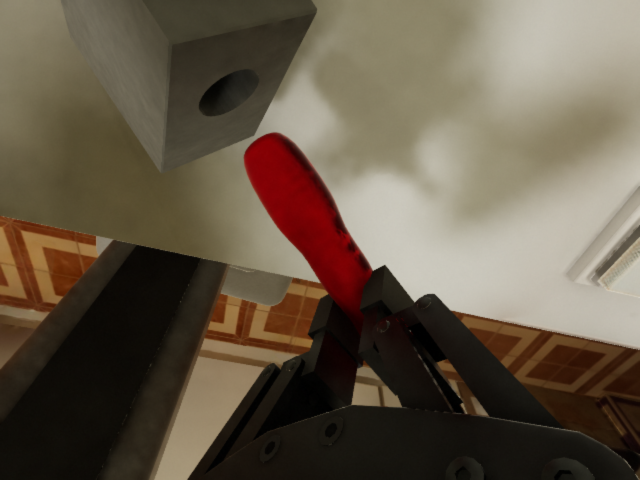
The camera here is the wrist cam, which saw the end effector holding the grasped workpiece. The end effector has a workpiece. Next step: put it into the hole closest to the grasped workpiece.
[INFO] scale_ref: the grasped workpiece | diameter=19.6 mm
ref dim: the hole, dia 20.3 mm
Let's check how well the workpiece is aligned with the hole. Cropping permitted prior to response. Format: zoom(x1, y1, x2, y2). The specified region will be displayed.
zoom(130, 40, 460, 370)
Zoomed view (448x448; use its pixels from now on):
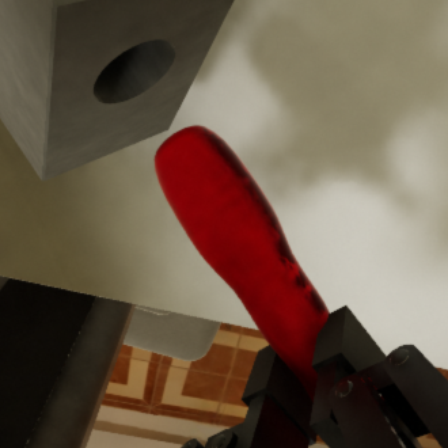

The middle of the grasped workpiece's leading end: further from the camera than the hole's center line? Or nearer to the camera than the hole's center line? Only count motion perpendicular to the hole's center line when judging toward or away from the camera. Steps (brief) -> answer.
Leading end at (175, 136), hole at (135, 73)
Gap along the axis ≈ 15.2 mm
Pushed straight in, it lands at (137, 79)
Its miss has a component of 5.7 px further from the camera
Scale that way ≈ 2.11 px/mm
Offset = 5.7 / 2.11 = 2.7 mm
Answer: further

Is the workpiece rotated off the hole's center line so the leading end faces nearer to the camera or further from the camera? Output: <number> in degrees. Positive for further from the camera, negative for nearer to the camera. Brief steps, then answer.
Leading end at (175, 136)
50 mm back along its center line: (296, 322)
If it were straight, that would be at (297, 323)
The difference has a component of 0.9 px further from the camera
At about 0.72 px/mm, that's 0.9 / 0.72 = 1.2 mm
Its rear end leans asin(1.2 / 50) = 1° that way, so its leading end points nearer to the camera
Answer: -1

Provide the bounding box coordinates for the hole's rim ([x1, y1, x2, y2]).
[93, 39, 175, 103]

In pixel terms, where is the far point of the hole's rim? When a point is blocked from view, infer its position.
(146, 90)

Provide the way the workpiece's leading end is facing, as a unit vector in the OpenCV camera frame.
[-0.55, -0.84, -0.05]
